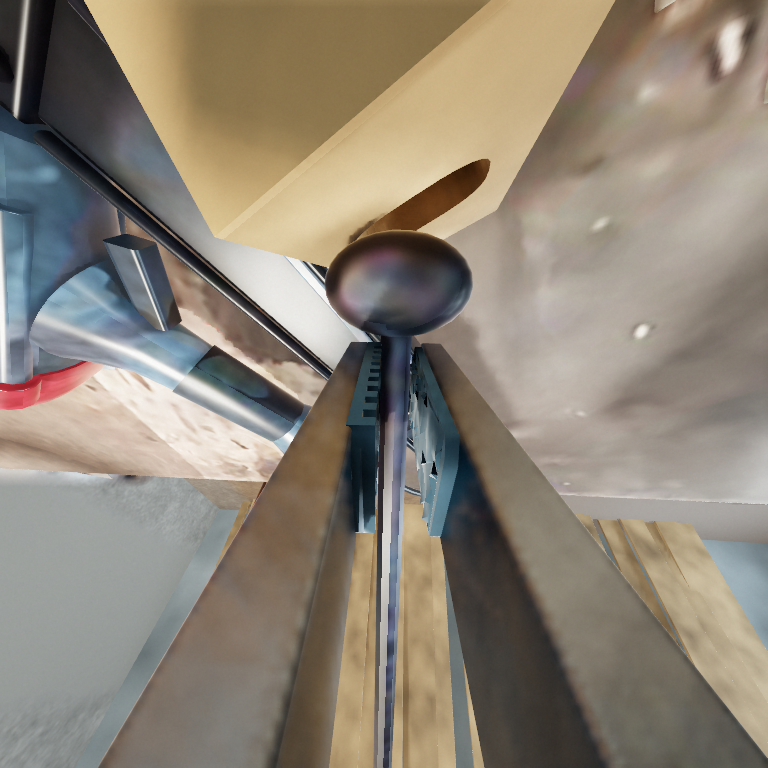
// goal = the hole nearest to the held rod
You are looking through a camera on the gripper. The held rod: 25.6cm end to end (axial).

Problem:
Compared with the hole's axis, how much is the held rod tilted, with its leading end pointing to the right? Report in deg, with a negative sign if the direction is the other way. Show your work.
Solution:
Leading end at [398, 236]
50 mm back along its center line: [392, 414]
If it were straight, that would be at [462, 401]
The difference has a component of 67.0 px to the left
At about 3.19 px/mm, that's 67.0 / 3.19 = 21.0 mm
Its rear end leans asin(21.0 / 50) = 25° that way, so its leading end points to the right
=> +25
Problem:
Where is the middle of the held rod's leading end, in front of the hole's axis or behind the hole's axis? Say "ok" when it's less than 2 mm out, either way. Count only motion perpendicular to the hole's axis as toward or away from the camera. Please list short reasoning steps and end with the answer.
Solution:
Leading end at [398, 236], hole at [417, 215]
Gap along the axis ≈ 5.5 mm
Pushed straight in, it lands at [389, 215]
Its miss has a component of 14.6 px toward the viewer
Scale that way ≈ 1.33 px/mm
Offset = 14.6 / 1.33 = 11.0 mm
=> in front
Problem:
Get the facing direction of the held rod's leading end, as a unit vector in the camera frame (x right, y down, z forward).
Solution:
[0.02, -0.97, -0.24]
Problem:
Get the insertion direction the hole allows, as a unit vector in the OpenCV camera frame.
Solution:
[-0.41, -0.89, -0.21]
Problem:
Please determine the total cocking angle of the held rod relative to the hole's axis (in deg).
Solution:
25
